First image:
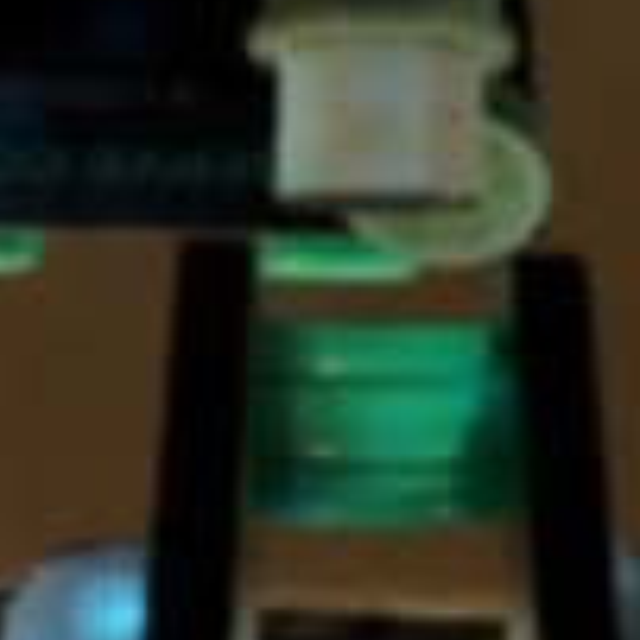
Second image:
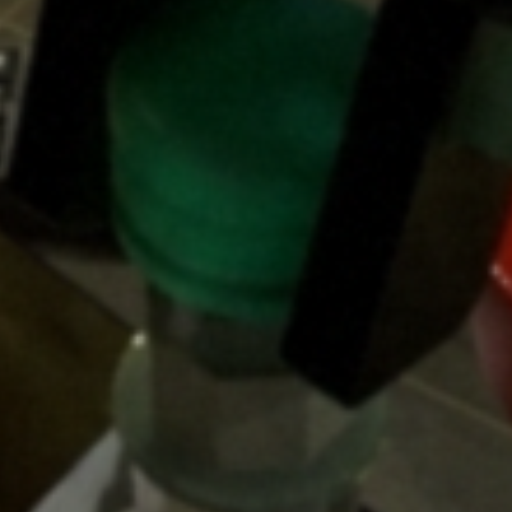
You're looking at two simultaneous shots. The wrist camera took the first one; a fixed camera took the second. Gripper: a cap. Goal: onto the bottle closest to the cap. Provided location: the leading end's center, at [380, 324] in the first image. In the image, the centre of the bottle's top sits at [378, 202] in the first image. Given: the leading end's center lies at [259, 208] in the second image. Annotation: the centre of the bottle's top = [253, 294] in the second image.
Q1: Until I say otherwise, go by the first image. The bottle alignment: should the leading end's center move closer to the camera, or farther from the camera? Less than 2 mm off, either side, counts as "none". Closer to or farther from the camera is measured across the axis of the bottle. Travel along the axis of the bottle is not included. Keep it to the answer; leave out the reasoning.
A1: none
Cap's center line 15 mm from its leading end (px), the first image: [378, 489]
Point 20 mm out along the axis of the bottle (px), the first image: [374, 416]
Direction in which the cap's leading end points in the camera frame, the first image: [0.01, -0.98, 0.19]
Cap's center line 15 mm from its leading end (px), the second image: [264, 83]
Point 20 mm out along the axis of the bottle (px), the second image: [258, 137]
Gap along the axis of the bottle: 11.6 mm
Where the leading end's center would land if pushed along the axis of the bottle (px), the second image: [256, 296]
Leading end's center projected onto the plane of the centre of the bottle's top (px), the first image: [382, 202]
